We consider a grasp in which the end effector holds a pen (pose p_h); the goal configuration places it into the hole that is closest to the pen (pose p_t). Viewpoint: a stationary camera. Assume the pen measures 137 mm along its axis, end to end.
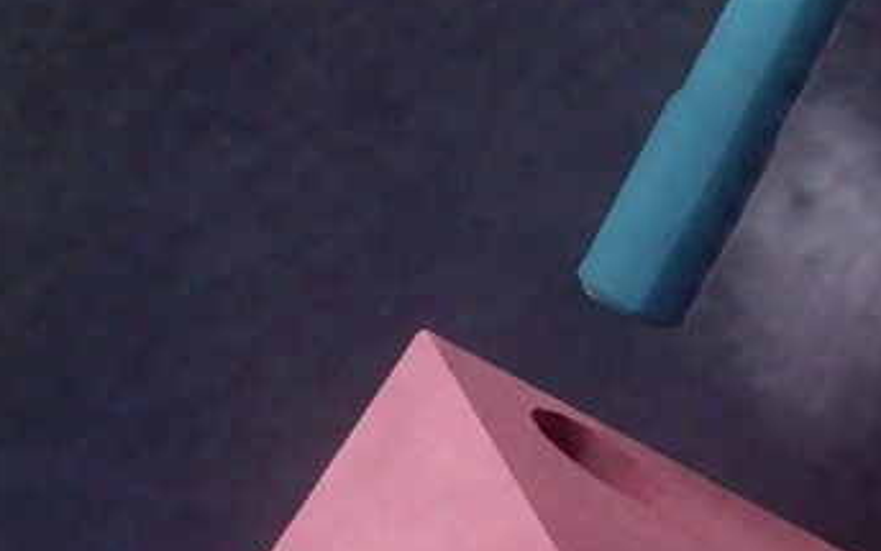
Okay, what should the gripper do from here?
Swing the pen's tail end 7° to the right and 7° nearer to the camera, pivoting on its leading end. Shift the pen 6.0 mm to the right and 7.6 mm nearer to the camera. Then push it straight in.
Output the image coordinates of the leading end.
[623, 312]
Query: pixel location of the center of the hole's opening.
[601, 458]
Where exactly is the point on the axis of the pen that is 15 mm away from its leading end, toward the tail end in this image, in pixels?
[701, 166]
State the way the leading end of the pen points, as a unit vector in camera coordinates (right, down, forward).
[-0.45, 0.87, 0.19]
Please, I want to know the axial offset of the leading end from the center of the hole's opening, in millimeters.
10.8
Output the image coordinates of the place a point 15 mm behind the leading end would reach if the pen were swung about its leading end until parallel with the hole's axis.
[716, 177]
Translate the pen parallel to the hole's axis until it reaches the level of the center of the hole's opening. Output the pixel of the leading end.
[558, 406]
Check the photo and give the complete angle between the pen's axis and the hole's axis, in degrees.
10
